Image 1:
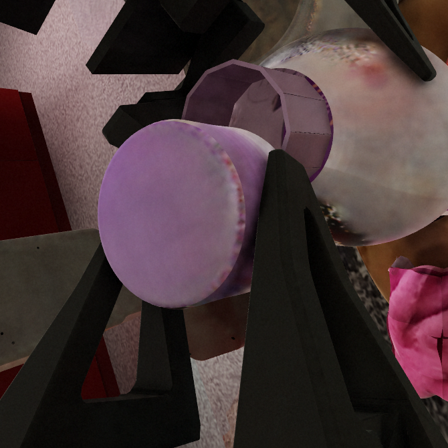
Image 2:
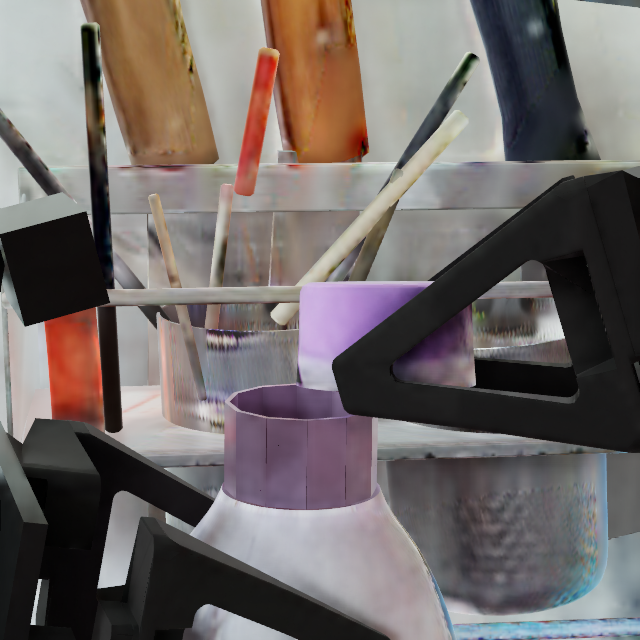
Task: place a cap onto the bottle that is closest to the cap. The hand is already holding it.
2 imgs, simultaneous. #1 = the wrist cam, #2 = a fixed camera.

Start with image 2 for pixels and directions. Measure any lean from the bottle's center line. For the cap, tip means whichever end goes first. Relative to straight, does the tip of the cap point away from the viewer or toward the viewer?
toward

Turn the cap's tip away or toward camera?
away

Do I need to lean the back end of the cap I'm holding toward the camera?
Yes.

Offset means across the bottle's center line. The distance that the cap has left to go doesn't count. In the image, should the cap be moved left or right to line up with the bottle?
Left

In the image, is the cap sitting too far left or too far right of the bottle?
Right

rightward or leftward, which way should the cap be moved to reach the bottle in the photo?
leftward

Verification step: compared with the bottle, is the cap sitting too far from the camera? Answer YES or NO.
NO

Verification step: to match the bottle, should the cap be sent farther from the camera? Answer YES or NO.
YES
